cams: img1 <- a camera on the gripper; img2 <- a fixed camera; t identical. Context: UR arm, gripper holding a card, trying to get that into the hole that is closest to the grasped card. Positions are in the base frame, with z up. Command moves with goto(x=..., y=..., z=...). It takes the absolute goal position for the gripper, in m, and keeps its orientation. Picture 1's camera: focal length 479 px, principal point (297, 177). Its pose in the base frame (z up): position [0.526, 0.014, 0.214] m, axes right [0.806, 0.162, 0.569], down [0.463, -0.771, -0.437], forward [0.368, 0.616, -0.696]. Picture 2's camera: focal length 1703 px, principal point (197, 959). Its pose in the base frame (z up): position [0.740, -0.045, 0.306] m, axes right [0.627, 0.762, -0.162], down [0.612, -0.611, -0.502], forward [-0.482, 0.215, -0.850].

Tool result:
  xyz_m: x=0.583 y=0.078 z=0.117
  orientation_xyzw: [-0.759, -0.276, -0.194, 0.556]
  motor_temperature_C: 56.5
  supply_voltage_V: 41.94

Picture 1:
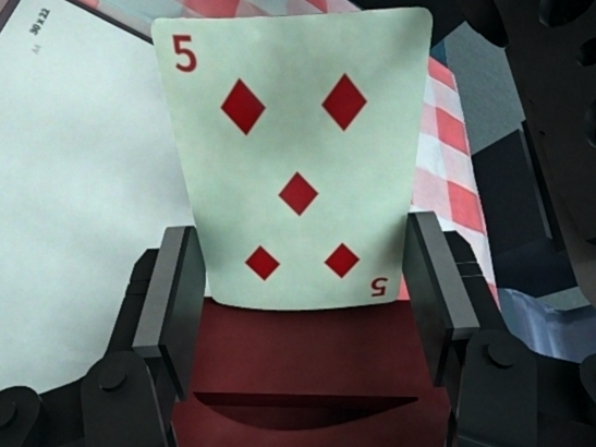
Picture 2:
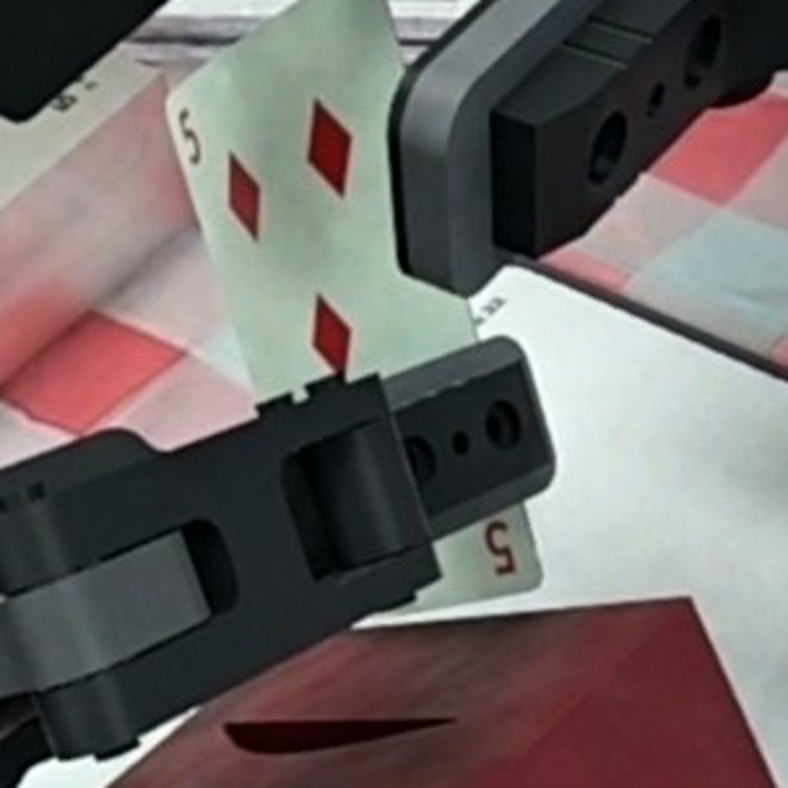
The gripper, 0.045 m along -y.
goto(x=0.583, y=0.033, z=0.117)
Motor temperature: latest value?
56.5 C
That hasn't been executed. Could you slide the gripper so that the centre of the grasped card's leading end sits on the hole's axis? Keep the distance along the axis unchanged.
goto(x=0.586, y=0.050, z=0.120)
